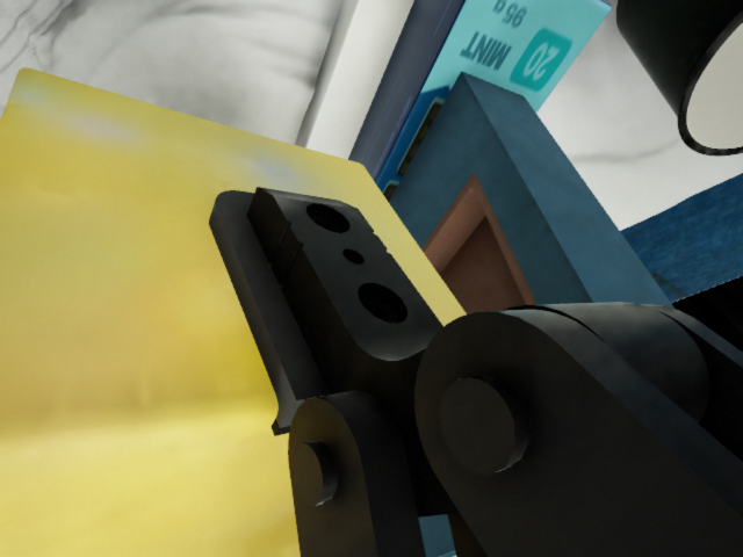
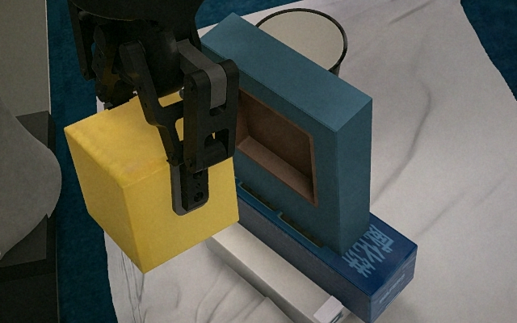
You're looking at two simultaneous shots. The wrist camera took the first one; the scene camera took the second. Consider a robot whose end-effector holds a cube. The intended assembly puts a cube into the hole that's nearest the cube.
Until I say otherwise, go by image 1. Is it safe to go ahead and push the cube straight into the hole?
No. Swing the cube's rear end 5° toward the top of the picture and 12° to the far side, pivoting on its leading end. Turn it 9° clockwise, as seen from its rear end. Shift the cube 7 mm toward the top of the picture and 24 mm to the far side. Then push it straight in.
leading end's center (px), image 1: [354, 353]
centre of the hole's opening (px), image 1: [442, 339]
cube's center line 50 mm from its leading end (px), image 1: [130, 357]
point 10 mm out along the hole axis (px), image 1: [417, 336]
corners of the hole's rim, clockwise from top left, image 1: [472, 184], [565, 393], [414, 490], [381, 312]
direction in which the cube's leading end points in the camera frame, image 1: [0.82, 0.09, 0.57]
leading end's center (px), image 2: [202, 151]
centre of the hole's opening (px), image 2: [269, 141]
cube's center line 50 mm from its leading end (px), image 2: [134, 187]
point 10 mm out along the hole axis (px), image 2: [258, 151]
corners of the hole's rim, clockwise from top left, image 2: [220, 75], [309, 136], [315, 204], [236, 146]
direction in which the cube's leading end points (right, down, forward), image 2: [0.79, -0.43, 0.44]
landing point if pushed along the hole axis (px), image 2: [248, 111]
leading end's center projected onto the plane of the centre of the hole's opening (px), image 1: [485, 366]
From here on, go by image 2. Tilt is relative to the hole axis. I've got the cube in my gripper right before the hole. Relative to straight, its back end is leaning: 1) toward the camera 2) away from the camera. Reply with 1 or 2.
1
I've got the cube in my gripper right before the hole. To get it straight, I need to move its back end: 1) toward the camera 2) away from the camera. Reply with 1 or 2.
2
